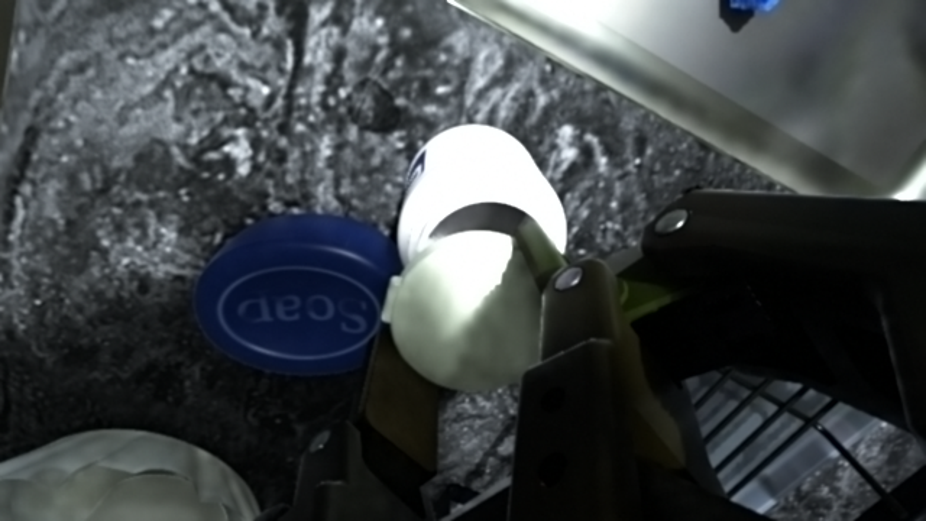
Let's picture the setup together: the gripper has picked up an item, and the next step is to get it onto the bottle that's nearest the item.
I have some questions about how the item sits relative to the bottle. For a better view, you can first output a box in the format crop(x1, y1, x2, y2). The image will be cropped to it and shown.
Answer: crop(320, 60, 680, 420)
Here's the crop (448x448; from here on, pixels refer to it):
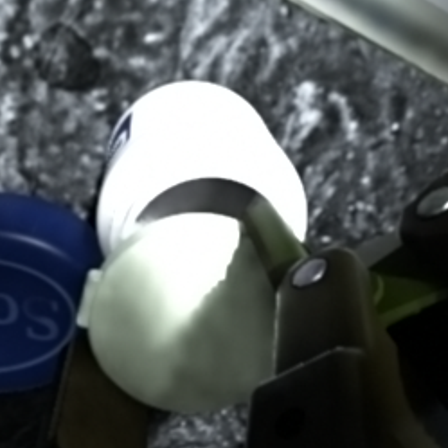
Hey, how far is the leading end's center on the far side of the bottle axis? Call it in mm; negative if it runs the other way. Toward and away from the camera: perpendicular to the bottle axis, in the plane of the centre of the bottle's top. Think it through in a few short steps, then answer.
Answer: Leading end at (194, 308), bottle at (207, 253)
Gap along the axis ≈ 4.0 mm
Pushed straight on, it lands at (192, 299)
Its miss has a component of 42.3 px away from the camera
Scale that way ≈ 4.17 px/mm
Offset = 42.3 / 4.17 = 10.1 mm
Answer: 10.1
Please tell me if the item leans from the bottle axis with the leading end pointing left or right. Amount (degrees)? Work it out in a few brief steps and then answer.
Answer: Leading end at (194, 308)
10 mm back along its center line: (197, 334)
If it were straight, that would be at (197, 334)
The difference has a component of 0.0 px left
At about 5.1 px/mm, that's 0.0 / 5.1 = 0.0 mm
Its back end leans asin(0.0 / 10) = 0° that way
Answer: 0 deg
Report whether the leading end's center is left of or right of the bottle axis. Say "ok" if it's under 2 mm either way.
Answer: left
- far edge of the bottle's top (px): (220, 328)
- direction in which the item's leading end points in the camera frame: [-0.05, -0.42, 0.90]
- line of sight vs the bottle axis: 26 deg
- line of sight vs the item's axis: 31 deg
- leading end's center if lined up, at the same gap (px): (209, 262)
